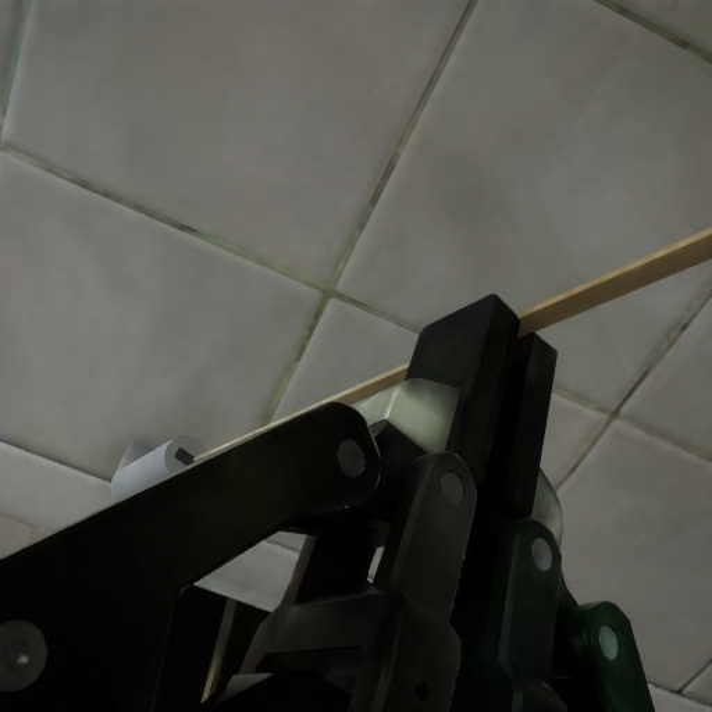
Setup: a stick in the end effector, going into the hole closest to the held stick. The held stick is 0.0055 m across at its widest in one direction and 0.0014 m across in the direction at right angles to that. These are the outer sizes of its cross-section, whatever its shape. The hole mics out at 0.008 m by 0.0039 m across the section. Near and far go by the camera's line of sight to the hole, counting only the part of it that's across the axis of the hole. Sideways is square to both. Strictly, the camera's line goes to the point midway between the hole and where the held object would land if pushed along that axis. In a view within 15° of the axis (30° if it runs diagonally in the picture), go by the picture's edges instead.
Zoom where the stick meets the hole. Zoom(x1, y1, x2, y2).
zoom(110, 390, 250, 530)
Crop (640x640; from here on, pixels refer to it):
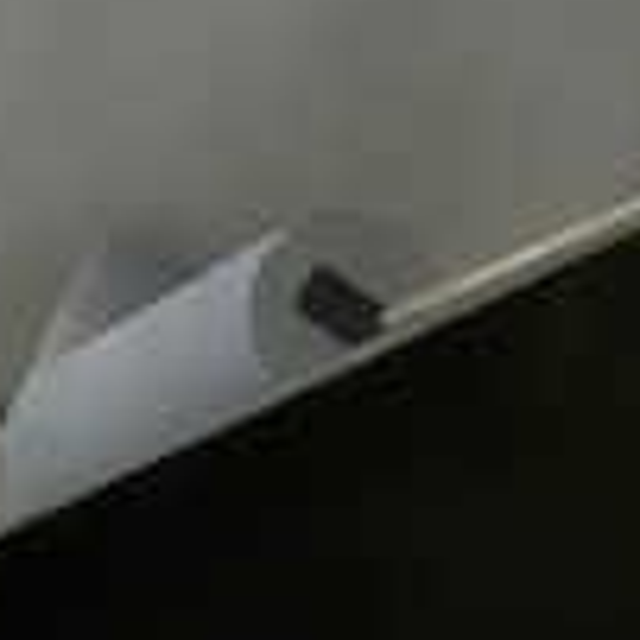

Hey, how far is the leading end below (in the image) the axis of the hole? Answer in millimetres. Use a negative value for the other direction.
3.0

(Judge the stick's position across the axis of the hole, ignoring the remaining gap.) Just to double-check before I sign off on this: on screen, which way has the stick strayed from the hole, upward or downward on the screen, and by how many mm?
Downward, 3.0 mm

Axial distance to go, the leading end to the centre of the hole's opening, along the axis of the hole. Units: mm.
3.3 mm

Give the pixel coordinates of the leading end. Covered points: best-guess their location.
[419, 332]

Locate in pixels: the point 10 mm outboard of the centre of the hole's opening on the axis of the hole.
[413, 284]

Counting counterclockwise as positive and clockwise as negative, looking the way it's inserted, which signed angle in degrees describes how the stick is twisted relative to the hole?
14°

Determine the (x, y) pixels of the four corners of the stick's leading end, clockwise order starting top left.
[386, 308], [457, 337], [452, 356], [381, 328]

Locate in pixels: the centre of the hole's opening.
[352, 316]

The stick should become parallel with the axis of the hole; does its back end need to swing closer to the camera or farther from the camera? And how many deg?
Hard to tell from this view: somewhere between 22° closer and 18° farther. A closer look or another angle would help.

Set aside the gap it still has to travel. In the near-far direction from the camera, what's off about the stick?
It's too far from the camera.

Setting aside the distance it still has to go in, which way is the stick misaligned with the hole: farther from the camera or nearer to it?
Farther

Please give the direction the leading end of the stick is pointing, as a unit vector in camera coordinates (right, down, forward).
[-0.62, 0.30, 0.72]

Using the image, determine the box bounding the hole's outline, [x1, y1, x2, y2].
[290, 260, 413, 372]

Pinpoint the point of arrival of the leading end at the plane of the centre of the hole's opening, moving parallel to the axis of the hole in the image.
[399, 342]

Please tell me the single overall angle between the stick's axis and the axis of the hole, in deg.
4
